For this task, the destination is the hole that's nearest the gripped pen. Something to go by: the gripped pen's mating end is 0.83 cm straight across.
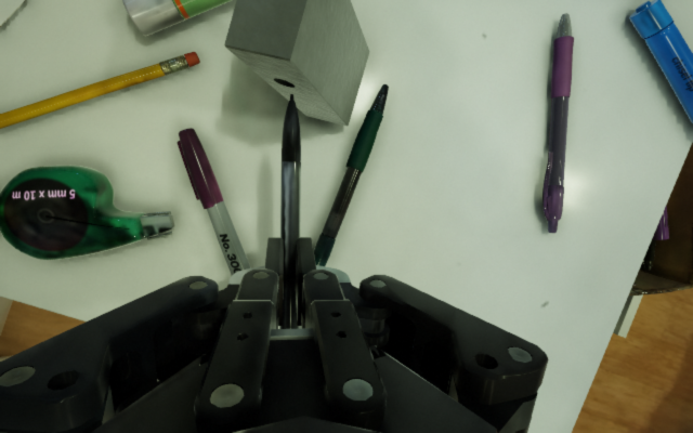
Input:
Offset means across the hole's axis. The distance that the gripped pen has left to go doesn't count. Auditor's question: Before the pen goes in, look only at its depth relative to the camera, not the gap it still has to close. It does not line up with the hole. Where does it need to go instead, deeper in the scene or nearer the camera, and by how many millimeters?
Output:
Deeper in the scene, 9.5 mm

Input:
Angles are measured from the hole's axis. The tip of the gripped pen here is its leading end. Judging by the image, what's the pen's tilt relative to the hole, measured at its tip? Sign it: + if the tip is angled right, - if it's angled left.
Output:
-15°

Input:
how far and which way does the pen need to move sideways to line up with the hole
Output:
4.5 mm left

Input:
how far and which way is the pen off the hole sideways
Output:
4.5 mm right

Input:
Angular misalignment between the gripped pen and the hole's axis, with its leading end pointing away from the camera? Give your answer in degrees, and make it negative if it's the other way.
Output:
0

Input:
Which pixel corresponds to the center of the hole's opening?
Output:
(284, 83)

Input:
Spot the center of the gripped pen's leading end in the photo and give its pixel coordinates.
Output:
(292, 94)

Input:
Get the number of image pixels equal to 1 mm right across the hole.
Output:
2.3

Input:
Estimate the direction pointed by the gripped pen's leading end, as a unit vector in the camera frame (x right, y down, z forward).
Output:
[0.03, -0.99, -0.10]

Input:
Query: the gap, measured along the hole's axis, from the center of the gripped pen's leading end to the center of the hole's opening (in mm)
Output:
5.7 mm

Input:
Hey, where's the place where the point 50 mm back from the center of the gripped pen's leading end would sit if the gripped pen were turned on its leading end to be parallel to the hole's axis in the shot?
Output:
(259, 207)

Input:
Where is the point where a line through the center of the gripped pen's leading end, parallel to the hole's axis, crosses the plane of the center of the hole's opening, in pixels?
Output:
(295, 81)
